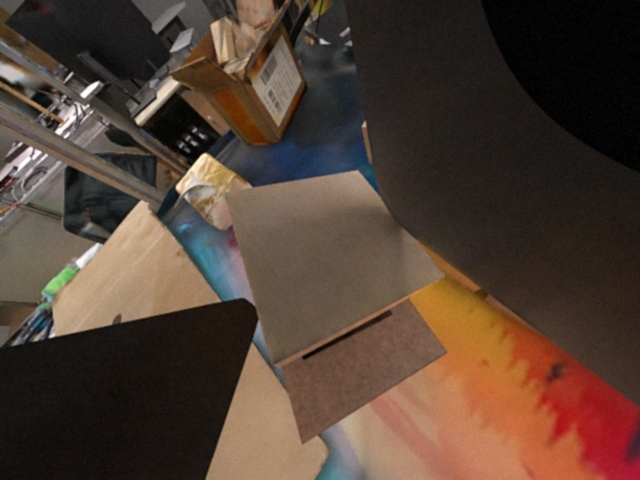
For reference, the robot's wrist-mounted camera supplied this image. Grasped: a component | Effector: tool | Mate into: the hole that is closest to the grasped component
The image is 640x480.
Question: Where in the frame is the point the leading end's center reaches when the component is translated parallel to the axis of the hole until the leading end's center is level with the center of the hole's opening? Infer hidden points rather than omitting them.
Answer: (310, 297)
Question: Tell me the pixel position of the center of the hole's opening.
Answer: (329, 291)
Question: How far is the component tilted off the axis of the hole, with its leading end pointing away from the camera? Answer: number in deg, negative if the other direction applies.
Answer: +1
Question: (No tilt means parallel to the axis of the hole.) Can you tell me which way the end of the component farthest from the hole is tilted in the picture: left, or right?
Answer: Right
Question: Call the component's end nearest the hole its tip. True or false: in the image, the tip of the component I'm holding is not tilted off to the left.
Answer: False
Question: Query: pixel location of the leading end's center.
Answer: (310, 291)
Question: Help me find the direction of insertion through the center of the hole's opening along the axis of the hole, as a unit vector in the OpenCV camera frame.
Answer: [-0.03, 0.58, 0.81]
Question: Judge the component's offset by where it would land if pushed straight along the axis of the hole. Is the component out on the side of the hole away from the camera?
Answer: No
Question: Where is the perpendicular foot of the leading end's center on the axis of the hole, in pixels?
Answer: (330, 285)
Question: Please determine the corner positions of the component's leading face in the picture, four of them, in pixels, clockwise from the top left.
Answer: (247, 266), (331, 241), (374, 317), (277, 368)
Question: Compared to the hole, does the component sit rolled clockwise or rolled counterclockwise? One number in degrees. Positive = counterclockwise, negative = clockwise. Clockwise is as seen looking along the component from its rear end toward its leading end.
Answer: +1
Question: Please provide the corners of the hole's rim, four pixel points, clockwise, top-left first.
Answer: (273, 270), (347, 243), (393, 314), (302, 360)
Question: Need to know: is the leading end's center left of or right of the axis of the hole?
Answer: left
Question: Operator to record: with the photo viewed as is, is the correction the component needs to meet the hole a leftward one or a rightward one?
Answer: Rightward
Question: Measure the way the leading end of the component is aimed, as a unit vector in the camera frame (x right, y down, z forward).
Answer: [-0.16, 0.56, 0.81]
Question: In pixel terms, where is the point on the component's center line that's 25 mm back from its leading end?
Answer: (316, 274)
